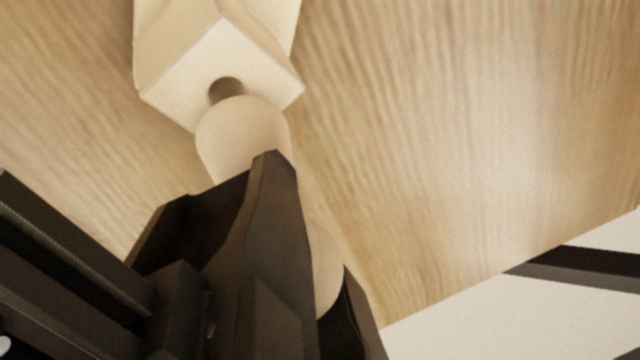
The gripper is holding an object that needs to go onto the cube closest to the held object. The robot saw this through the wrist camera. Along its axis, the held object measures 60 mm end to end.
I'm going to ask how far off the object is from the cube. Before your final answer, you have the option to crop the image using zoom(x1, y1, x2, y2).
zoom(30, 0, 370, 340)
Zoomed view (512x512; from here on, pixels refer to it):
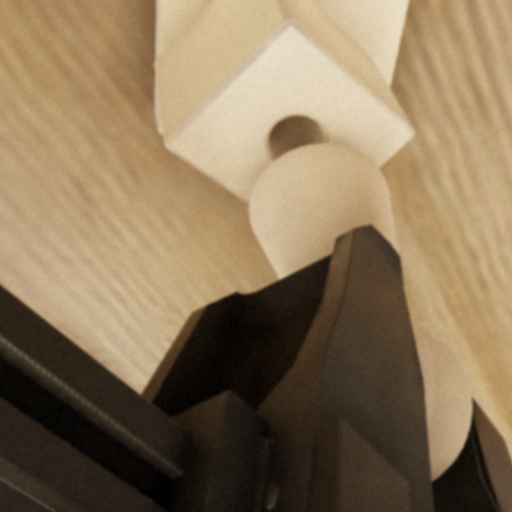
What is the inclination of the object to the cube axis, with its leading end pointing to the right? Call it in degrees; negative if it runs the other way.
0
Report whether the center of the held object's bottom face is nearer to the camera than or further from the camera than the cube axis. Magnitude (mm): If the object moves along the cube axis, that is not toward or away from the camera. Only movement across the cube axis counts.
further, 11.7 mm
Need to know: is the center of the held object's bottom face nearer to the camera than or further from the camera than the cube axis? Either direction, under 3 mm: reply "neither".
further
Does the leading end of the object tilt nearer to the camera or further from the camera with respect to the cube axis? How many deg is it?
further, 7°
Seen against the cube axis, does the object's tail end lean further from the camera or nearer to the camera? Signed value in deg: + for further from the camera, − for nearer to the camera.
-7
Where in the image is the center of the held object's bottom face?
(320,206)
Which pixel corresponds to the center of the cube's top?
(297,141)
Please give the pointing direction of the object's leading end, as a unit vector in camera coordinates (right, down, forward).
[-0.28, -0.55, 0.78]
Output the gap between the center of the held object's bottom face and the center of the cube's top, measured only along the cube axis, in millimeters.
3.5 mm
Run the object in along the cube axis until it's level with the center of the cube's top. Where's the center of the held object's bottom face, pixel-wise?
(316,195)
